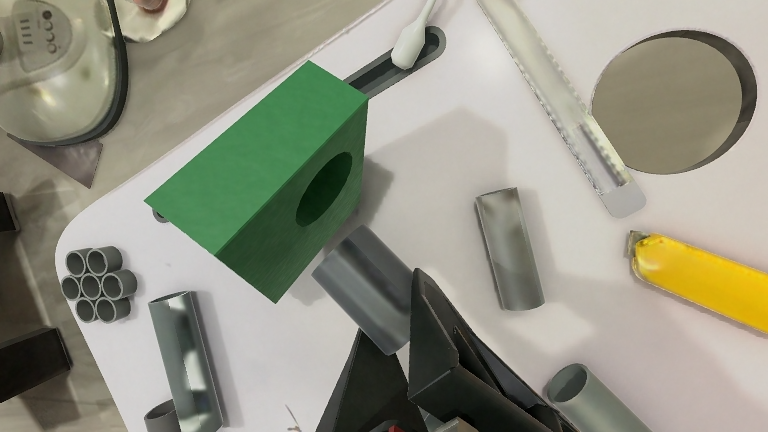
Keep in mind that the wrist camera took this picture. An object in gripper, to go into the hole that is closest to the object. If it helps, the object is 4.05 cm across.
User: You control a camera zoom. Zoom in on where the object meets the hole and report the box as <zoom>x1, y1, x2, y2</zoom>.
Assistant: <zoom>230, 80, 500, 350</zoom>
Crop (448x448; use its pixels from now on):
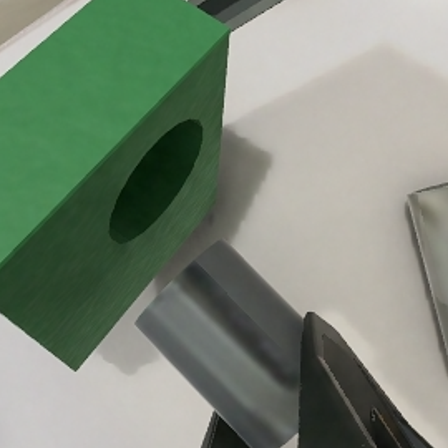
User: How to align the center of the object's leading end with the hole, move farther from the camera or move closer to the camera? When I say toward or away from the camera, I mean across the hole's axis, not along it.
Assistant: closer
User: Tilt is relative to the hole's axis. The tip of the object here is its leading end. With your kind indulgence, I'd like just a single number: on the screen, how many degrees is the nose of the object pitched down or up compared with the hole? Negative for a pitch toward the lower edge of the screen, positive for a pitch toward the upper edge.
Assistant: +10°
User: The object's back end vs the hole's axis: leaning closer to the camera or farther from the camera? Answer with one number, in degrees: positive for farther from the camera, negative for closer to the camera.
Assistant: 5
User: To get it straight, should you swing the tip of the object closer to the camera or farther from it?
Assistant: farther
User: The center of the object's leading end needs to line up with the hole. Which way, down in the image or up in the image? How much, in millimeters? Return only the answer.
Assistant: up, 22.1 mm
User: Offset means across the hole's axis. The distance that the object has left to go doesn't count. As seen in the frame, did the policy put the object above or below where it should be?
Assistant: Below
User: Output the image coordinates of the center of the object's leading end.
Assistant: (180, 281)
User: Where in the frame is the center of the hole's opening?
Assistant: (158, 183)
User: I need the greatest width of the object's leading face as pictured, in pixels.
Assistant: 125 px
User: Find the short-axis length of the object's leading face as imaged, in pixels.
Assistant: 13 px
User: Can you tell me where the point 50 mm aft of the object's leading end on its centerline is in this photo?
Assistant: (288, 391)
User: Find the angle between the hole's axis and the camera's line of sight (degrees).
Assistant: 71 degrees
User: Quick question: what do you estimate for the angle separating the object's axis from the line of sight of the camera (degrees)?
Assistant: 84 degrees
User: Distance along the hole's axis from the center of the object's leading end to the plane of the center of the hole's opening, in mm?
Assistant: 21.6 mm
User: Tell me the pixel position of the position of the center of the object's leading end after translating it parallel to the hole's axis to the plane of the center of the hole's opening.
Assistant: (129, 245)
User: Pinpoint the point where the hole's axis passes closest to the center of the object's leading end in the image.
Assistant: (213, 220)
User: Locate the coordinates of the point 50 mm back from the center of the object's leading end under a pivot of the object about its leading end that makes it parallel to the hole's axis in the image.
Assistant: (306, 371)
